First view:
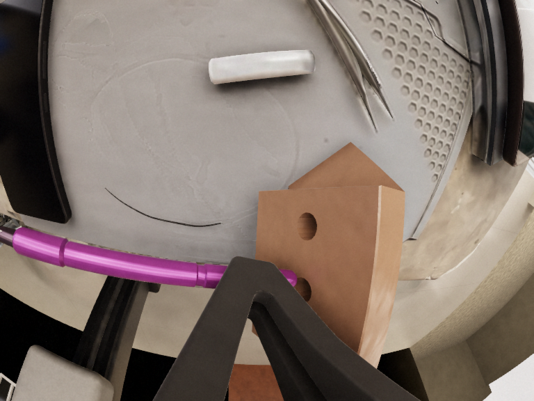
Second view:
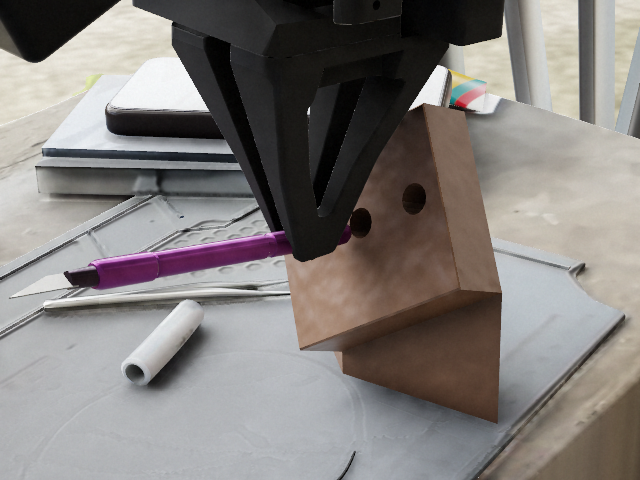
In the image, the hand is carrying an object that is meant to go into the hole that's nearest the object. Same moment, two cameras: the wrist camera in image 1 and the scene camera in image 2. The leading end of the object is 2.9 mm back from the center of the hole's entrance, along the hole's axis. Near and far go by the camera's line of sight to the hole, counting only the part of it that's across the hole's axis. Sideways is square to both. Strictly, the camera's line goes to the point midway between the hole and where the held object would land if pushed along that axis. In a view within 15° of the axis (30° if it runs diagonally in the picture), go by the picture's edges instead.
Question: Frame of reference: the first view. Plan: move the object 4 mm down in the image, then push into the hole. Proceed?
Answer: Not yet. Tilt the object's tail end 10 degrees down in the image and 7 degrees towards the camera, pivoting on its leading end. Then make that move, and push it straight in.
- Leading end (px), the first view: (293, 279)
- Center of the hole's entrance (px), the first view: (301, 290)
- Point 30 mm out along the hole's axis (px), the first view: (225, 306)
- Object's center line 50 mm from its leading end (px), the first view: (143, 268)
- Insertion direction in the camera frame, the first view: [0.81, 0.06, 0.58]
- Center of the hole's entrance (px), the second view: (360, 223)
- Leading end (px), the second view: (346, 231)
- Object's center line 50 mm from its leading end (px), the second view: (221, 253)
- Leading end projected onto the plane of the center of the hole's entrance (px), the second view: (352, 232)
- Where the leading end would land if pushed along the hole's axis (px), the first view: (299, 278)
